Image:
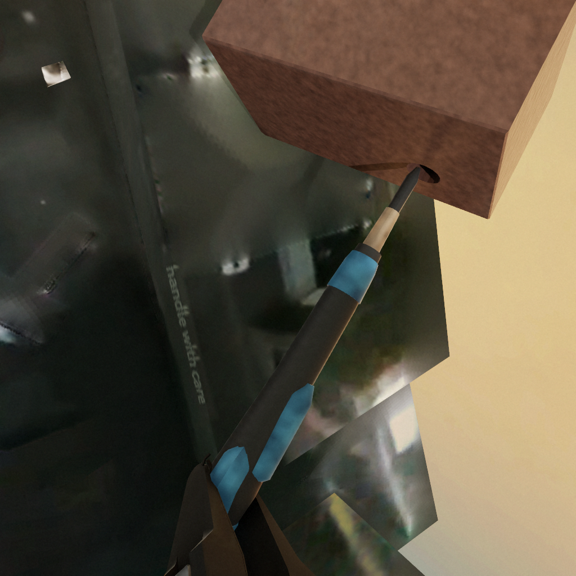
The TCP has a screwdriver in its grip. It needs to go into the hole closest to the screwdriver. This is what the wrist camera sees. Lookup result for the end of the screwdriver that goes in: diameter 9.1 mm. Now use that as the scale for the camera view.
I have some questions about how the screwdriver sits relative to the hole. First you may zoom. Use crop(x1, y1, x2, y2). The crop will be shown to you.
crop(330, 110, 470, 250)
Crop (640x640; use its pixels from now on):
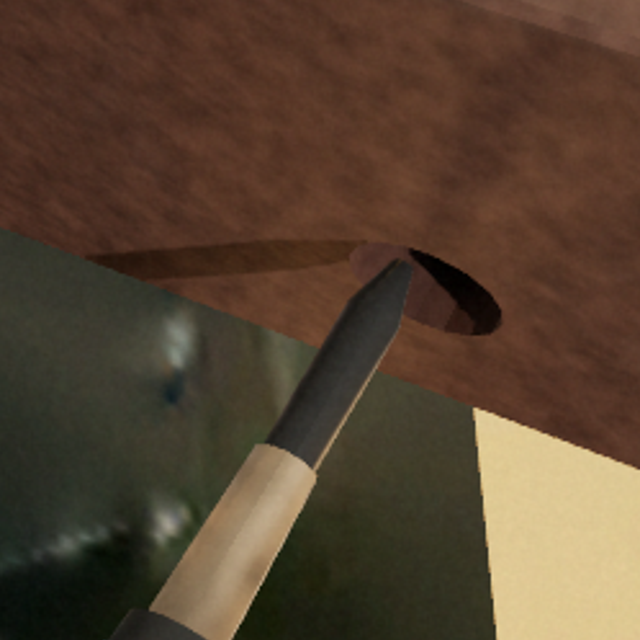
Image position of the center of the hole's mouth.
(425,290)
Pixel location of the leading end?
(403,265)
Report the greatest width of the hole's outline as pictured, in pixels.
165 px
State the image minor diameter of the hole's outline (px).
66 px
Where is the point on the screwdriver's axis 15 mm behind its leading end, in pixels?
(293,451)
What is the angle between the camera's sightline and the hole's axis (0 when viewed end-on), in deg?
68 deg
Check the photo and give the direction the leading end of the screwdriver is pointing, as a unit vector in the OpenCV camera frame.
[0.52, -0.85, 0.09]
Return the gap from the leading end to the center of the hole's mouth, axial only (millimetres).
2 mm
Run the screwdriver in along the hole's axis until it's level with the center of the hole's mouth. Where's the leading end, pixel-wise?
(414,243)
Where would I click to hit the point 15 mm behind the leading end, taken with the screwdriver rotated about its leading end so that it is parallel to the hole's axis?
(302,456)
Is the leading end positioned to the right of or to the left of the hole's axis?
Left
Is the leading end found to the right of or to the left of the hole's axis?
Left
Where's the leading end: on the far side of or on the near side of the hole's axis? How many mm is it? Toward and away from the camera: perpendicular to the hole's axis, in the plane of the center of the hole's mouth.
Near side, 6 mm
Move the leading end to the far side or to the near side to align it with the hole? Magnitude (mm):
Far side, 6 mm
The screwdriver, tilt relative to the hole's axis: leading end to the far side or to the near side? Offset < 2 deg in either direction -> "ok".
ok
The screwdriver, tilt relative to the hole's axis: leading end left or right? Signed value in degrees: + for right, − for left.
3
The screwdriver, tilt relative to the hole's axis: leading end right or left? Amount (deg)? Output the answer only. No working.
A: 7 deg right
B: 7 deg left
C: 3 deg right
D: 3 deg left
C
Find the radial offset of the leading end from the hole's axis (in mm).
7 mm
